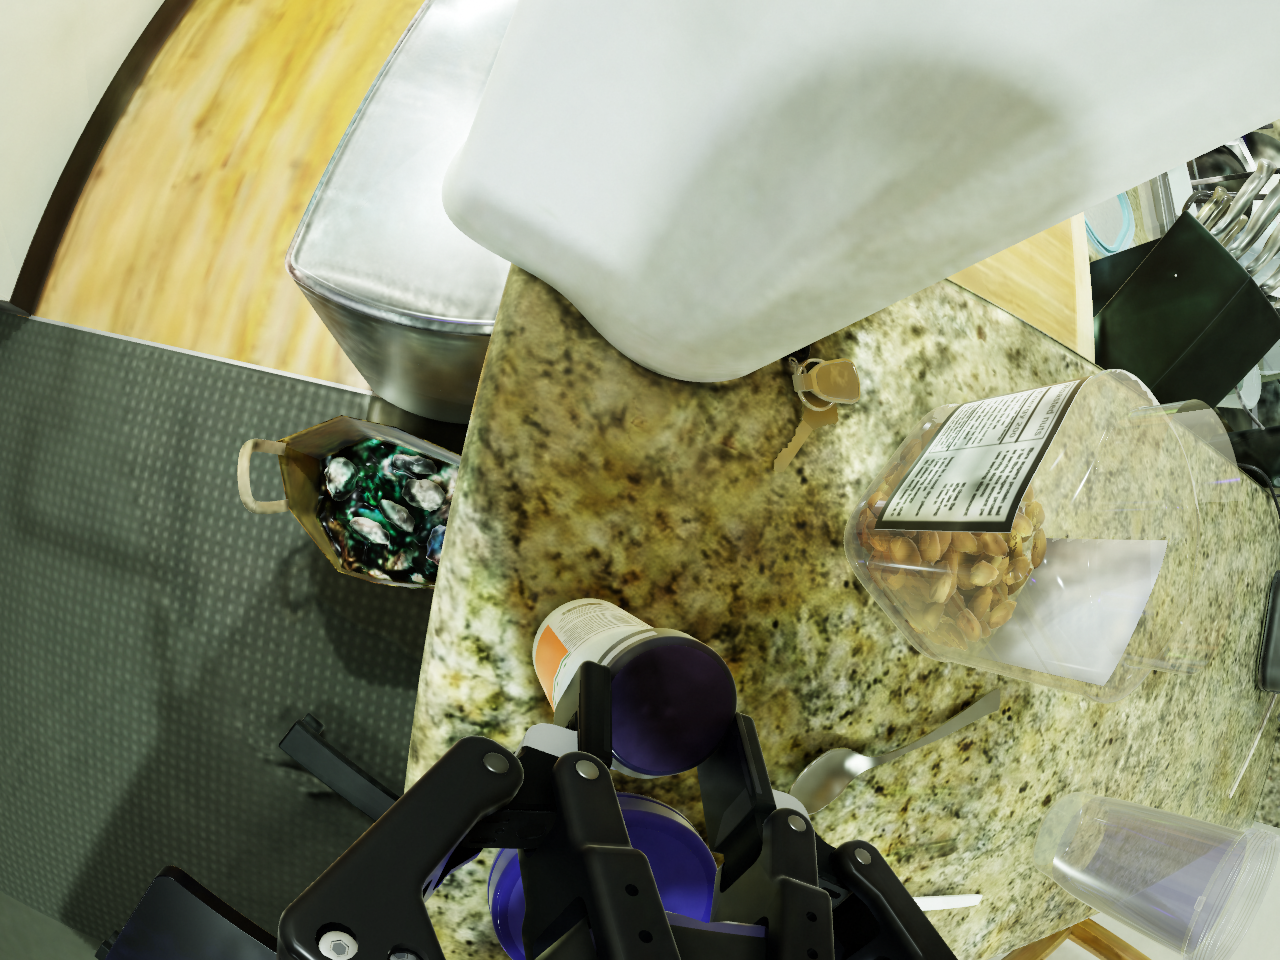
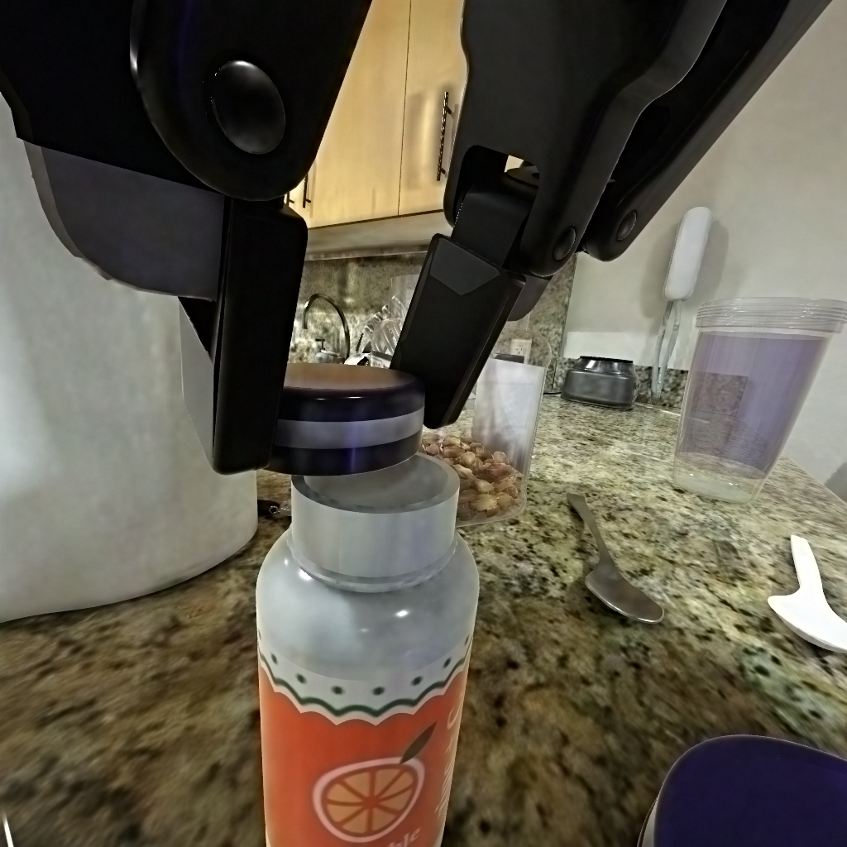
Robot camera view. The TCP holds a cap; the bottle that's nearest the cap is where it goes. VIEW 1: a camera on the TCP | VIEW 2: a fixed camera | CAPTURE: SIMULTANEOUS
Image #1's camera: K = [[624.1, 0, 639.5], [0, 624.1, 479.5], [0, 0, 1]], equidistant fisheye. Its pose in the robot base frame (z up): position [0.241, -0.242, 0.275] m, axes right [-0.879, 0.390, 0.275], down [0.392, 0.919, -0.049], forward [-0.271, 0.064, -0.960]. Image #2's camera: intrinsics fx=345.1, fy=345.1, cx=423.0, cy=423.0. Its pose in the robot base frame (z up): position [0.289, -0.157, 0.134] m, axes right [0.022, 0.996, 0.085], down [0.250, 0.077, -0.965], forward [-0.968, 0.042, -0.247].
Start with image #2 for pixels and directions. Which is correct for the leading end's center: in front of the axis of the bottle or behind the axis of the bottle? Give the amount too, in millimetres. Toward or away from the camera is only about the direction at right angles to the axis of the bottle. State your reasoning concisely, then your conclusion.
Image #2: leading end at (332, 439), bottle at (378, 472)
Image #1: leading end at (654, 695), bottle at (654, 724)
Let g be the gap along the axis, d the offset away from image #2's camera, and s the offset to the right in image #2
s ≈ -10.4 mm
In image #2 it looks 6.8 mm out along the axis: 0.92 g + 0.39 d + 0.03 s = 6.8
In image #1 it looks 5.9 mm across the axis (right is positive): 0.99 d - 0.12 s = 5.9
Solving: g = 5.7 mm, d = 4.7 mm
Answer: 4.7 mm behind
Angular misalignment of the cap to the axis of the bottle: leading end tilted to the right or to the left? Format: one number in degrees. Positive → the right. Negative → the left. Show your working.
Leading end at (332, 439)
10 mm back along its center line: (331, 395)
If it were straight, that would be at (332, 395)
The difference has a component of 0.9 px to the left
At about 4.8 px/mm, that's 0.9 / 4.8 = 0.2 mm
Its rear end leans asin(0.2 / 10) = 1° that way, so its leading end points to the right
Answer: 1
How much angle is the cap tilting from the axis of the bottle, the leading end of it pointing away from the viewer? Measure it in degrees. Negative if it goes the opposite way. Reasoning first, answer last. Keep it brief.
Leading end at (332, 439)
10 mm back along its center line: (331, 395)
If it were straight, that would be at (332, 395)
The difference has a component of 0.2 px toward the viewer
At about 0.91 px/mm, that's 0.2 / 0.91 = 0.2 mm
Its rear end leans asin(0.2 / 10) = 1° that way, so its leading end points away from the viewer
Answer: 1
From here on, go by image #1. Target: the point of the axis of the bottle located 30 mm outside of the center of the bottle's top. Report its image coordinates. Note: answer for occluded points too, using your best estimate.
(689, 761)
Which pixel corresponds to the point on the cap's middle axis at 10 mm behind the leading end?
(664, 705)
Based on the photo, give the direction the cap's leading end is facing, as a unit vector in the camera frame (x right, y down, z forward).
[-0.25, 0.05, 0.97]
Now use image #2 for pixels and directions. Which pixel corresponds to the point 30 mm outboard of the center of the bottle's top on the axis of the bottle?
(386, 331)
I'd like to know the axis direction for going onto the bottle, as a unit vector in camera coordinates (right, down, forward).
[-0.08, 0.97, 0.25]
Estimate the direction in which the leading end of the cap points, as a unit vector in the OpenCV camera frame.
[-0.07, 0.96, 0.27]
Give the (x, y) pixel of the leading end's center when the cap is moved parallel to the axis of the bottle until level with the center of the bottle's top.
(331, 463)
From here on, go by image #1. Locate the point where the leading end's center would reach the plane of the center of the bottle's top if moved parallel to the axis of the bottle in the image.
(648, 689)
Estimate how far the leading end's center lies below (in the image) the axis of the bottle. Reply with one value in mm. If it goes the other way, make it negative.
-11.2
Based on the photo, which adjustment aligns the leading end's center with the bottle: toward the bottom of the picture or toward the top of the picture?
Down
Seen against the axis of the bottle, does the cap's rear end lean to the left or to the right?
Left
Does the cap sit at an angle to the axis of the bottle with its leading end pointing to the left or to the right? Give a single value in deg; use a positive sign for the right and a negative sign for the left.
2
